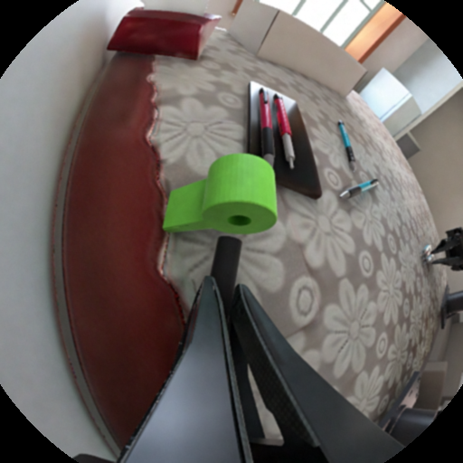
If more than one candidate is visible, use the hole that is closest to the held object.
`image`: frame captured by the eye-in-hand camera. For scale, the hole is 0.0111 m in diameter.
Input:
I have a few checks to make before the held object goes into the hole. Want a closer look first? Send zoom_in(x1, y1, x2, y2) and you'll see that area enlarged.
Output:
zoom_in(160, 170, 300, 310)
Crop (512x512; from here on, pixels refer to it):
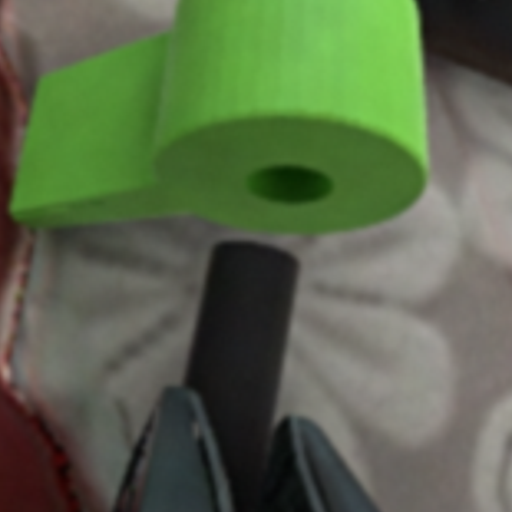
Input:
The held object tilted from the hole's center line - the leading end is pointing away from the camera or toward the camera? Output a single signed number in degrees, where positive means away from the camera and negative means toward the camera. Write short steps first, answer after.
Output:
If it were straight, the held object would be seen about 71° from end-on
It's seen about 71° from end-on
Its back end leans 71 - 71 = 0°
=> 0
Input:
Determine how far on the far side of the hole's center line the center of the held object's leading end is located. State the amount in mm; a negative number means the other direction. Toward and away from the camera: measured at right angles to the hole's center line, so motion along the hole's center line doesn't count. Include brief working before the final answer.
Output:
Leading end at (255, 258), hole at (289, 185)
Gap along the axis ≈ 11.8 mm
Pushed straight in, it lands at (261, 163)
Its miss has a component of 20.6 px toward the camera
Scale that way ≈ 3.61 px/mm
Offset = 20.6 / 3.61 = 5.7 mm
=> -5.7
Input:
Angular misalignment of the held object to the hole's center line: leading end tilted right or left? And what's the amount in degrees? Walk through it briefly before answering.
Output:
Leading end at (255, 258)
20 mm back along its center line: (221, 436)
If it were straight, that would be at (243, 439)
The difference has a component of 21.9 px left
At about 9.65 px/mm, that's 21.9 / 9.65 = 2.3 mm
Its back end leans asin(2.3 / 20) = 7° that way, so its leading end points right
=> 7 deg right
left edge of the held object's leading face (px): (210, 250)
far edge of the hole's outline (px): (287, 203)
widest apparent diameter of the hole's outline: 89 px
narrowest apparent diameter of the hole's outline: 38 px
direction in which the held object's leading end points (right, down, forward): [0.17, -0.91, 0.38]
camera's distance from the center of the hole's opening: 8.7 cm
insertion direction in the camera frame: [0.06, -0.93, 0.37]
